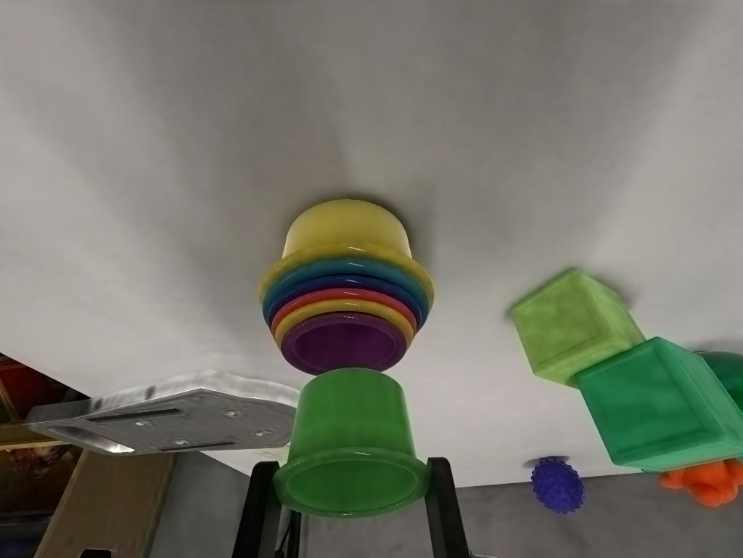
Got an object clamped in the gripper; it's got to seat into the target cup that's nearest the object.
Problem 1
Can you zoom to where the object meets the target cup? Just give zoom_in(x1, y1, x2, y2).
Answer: zoom_in(170, 238, 490, 558)
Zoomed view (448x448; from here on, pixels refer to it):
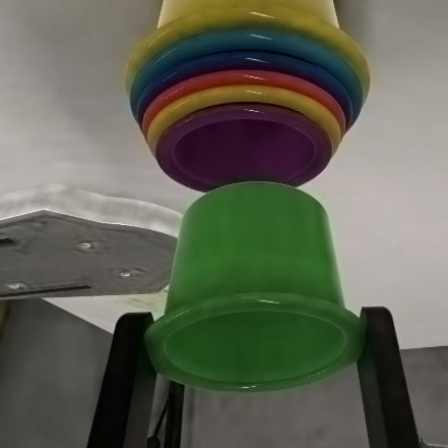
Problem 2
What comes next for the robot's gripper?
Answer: Tilt the object's tail end 11° away from the viewer, pivoting on its leading end. Move the object 3 mm to the left and 2 mm away from the viewer. Then guide it straight in.
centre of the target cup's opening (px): [245, 161]
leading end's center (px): [255, 221]
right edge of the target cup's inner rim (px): [318, 159]
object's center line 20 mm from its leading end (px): [255, 286]
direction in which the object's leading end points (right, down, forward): [-0.05, -0.62, 0.78]
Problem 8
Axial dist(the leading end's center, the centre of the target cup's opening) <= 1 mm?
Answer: no
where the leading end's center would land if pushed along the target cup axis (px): [254, 158]
